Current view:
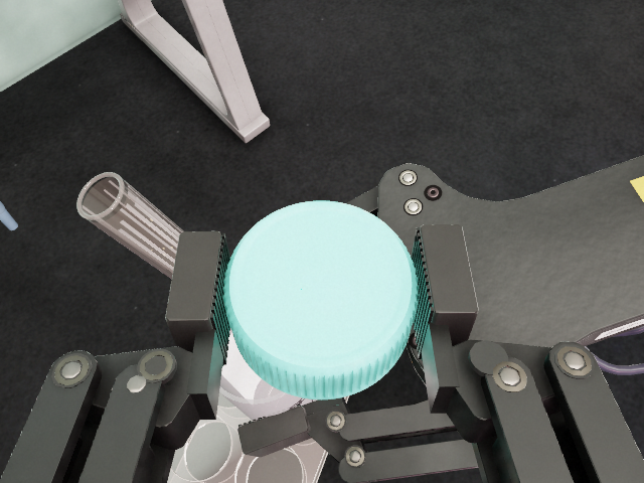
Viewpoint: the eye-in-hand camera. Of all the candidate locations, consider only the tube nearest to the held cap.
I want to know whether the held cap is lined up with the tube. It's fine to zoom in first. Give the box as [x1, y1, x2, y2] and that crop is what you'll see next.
[200, 113, 570, 483]
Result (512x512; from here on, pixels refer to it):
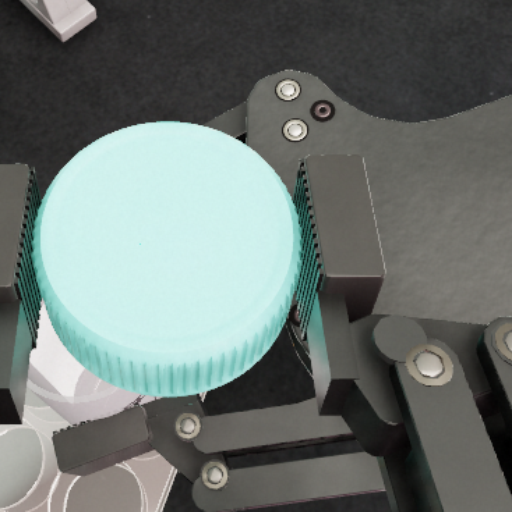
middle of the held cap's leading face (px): [167, 271]
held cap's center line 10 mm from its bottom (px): [167, 241]
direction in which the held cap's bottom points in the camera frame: [0.01, 0.49, 0.87]
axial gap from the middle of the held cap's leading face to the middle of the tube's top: 0.0332 m
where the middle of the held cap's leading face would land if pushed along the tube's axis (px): [172, 331]
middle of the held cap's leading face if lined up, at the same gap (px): [48, 259]

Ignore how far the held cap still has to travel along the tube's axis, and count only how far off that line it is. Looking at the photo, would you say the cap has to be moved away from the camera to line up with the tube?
Yes

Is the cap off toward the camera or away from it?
toward

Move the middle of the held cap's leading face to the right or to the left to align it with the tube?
left

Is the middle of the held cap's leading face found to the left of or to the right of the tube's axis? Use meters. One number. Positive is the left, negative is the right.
-0.0153

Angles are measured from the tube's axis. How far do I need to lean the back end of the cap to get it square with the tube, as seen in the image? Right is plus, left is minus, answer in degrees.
-2°
